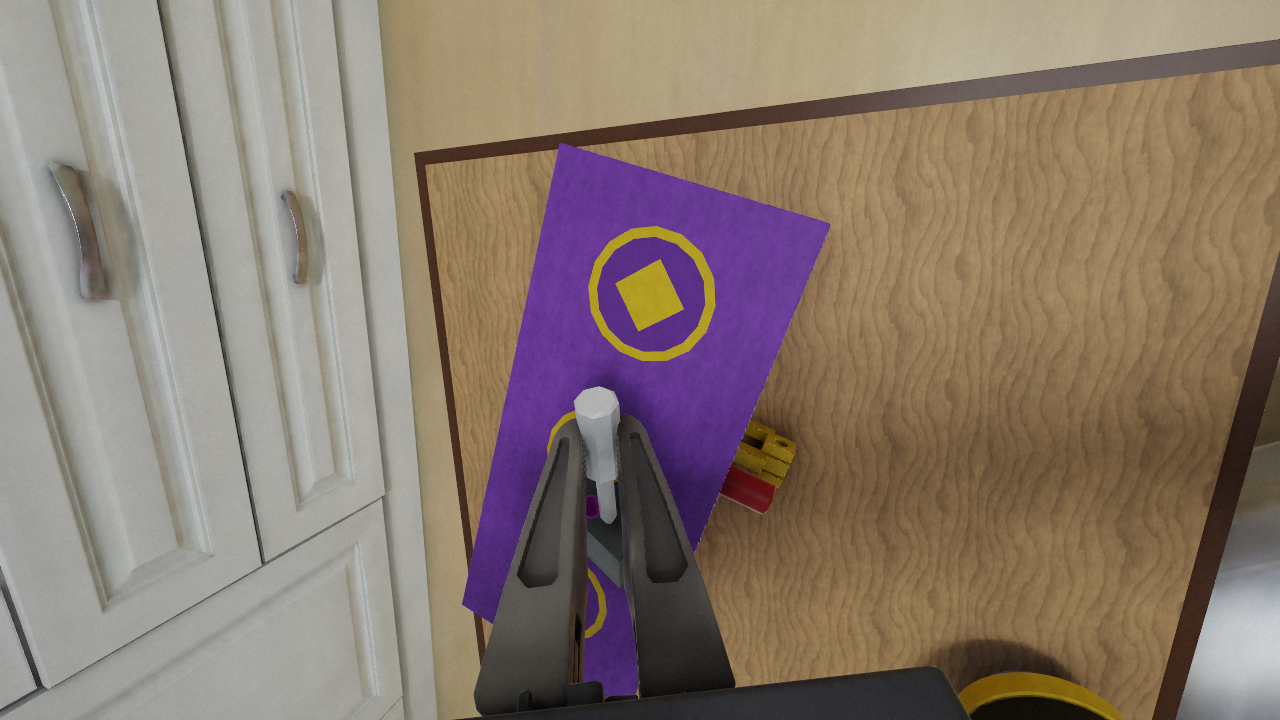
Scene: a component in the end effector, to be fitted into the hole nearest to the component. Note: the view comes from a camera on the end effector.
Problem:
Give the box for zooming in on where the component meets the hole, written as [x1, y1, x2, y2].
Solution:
[550, 460, 670, 580]
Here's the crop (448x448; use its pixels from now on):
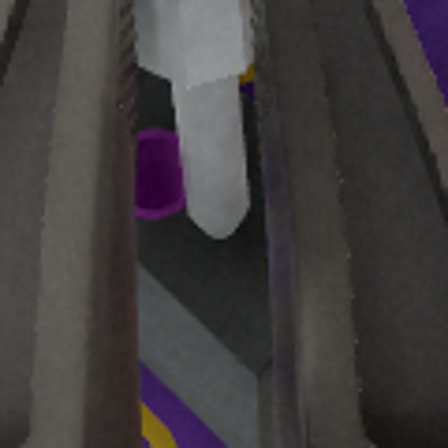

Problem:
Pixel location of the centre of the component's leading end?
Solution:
(220, 225)

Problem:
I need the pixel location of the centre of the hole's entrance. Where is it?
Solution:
(153, 173)

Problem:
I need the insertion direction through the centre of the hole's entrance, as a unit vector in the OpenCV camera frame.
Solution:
[-0.03, 0.62, 0.79]

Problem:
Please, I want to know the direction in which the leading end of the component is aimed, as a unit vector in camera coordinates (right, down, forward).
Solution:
[0.02, 0.76, 0.65]

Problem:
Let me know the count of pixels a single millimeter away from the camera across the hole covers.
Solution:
9.6

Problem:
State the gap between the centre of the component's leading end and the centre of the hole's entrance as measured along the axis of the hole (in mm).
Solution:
0.5

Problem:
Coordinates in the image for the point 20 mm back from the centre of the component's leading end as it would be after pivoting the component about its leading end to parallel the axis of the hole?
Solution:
(215, 147)

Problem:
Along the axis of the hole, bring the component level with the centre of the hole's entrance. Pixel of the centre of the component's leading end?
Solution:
(220, 227)

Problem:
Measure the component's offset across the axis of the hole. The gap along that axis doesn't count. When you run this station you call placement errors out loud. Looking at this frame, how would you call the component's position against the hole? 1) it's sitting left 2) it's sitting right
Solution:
2

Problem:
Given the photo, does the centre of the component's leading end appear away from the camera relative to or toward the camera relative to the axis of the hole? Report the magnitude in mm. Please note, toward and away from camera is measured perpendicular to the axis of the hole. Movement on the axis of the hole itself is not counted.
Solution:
6.4 mm toward

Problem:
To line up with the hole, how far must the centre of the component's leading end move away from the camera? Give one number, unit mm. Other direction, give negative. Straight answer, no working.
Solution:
6.4

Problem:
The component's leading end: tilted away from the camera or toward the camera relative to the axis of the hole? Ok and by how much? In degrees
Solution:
12° toward

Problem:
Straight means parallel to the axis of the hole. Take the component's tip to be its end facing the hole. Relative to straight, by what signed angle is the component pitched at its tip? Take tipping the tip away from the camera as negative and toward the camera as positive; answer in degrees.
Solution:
+12°
